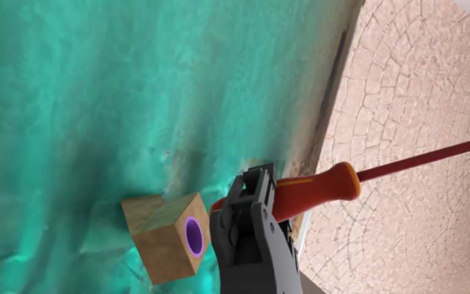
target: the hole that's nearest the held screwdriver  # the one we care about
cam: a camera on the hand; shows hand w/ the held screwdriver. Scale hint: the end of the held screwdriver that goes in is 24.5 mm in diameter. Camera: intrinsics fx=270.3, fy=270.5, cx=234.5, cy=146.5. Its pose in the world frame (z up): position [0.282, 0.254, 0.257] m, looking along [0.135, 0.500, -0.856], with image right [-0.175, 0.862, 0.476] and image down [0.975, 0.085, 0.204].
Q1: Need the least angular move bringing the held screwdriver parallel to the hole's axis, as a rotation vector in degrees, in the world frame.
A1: [1, 0, 1]
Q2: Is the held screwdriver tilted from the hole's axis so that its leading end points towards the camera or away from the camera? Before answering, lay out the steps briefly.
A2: If it were straight, the held screwdriver would be seen about 69° from end-on
It's seen about 71° from end-on
Its back end leans 71 - 69 = 2° away from the camera, so its leading end points towards the camera
=> Towards
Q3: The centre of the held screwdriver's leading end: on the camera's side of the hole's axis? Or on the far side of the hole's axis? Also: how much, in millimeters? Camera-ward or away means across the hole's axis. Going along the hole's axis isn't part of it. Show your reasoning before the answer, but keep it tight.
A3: Leading end at (211, 219), hole at (194, 236)
Gap along the axis ≈ 22.8 mm
Pushed straight in, it lands at (182, 227)
Its miss has a component of 10.0 px towards the camera
Scale that way ≈ 0.6 px/mm
Offset = 10.0 / 0.6 = 16.7 mm
=> Camera's side, 16.7 mm
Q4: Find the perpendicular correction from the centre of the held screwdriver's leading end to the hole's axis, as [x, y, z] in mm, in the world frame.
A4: [11.4, 13.5, -6.3]
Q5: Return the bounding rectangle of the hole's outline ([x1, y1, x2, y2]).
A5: [186, 219, 202, 254]
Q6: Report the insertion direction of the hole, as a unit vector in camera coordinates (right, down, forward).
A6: [-0.93, 0.31, 0.20]
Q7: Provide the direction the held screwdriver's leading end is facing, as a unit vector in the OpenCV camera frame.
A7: [-0.93, 0.31, 0.18]
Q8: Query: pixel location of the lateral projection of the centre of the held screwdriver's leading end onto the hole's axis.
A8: (221, 228)
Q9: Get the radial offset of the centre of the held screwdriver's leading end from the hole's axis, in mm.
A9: 18.8 mm
